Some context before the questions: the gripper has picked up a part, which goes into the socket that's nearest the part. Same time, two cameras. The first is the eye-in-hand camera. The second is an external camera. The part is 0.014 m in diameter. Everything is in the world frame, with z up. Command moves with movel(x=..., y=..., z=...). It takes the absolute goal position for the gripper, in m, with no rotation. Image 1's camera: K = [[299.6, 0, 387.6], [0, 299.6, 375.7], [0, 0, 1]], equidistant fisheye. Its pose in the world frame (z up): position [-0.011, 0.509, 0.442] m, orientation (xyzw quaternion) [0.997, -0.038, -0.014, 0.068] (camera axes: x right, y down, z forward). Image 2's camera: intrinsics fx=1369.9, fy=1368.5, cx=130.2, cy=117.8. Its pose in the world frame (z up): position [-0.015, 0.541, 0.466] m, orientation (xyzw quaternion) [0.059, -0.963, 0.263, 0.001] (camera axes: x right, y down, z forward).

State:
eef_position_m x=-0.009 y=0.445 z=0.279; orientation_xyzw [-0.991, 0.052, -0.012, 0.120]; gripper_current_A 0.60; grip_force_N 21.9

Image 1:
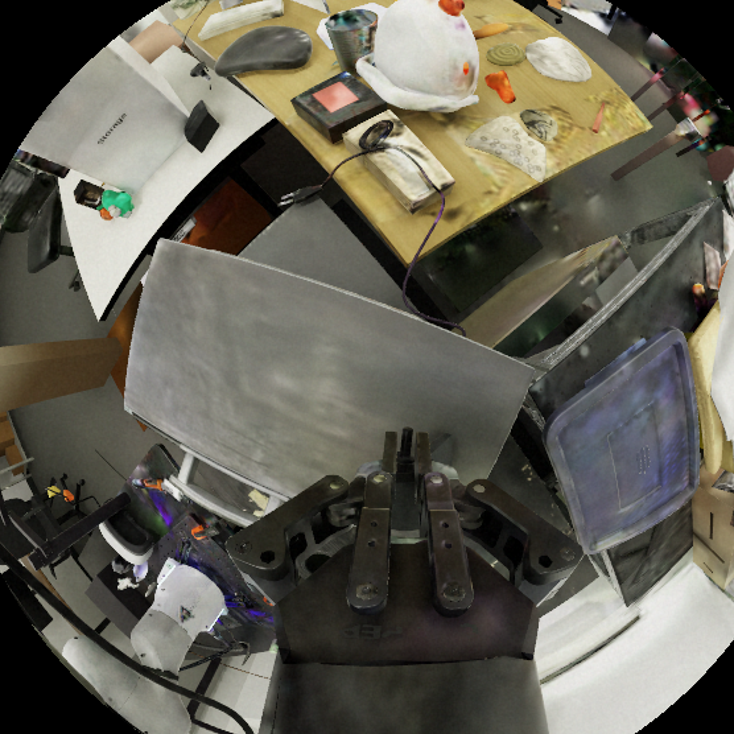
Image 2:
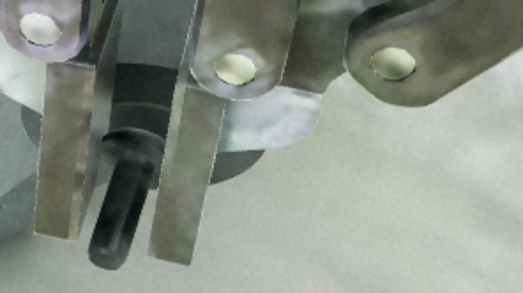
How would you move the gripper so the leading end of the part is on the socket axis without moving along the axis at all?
movel(x=-0.009, y=0.445, z=0.268)

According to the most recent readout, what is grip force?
21.9 N

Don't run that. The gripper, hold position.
movel(x=-0.009, y=0.445, z=0.279)
